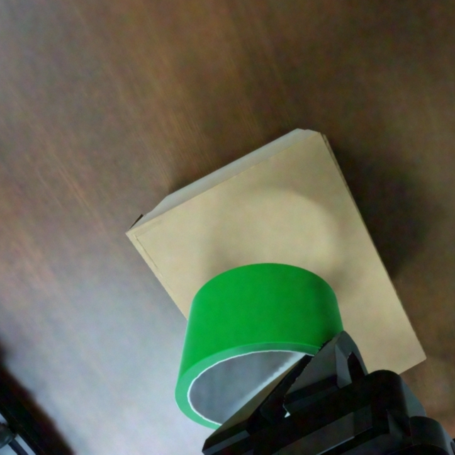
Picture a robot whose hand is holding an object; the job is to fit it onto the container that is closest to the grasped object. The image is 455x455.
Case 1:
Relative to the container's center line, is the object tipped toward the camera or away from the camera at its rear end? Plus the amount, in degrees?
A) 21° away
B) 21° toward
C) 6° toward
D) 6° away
A
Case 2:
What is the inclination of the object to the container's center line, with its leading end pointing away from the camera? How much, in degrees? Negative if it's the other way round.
-21
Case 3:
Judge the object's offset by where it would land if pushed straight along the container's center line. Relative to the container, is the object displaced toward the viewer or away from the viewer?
Toward the viewer
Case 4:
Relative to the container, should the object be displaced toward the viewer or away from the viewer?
Away from the viewer
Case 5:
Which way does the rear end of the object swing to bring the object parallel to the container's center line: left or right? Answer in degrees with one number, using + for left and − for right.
-4
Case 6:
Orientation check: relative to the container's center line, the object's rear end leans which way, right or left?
left
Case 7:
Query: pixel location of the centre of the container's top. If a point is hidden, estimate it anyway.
(294,305)
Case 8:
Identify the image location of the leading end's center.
(265,315)
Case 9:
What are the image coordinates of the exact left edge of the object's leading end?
(191,324)
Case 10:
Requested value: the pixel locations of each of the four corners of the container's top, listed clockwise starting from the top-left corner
(121,234), (320,130), (428,360), (274,442)
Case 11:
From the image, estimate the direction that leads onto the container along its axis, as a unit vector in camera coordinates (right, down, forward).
[-0.16, -0.27, 0.95]
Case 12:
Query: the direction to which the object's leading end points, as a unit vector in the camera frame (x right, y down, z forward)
[-0.12, -0.60, 0.79]
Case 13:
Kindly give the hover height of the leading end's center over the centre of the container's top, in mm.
22.7 mm
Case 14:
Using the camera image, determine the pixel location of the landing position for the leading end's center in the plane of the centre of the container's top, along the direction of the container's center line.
(264,297)
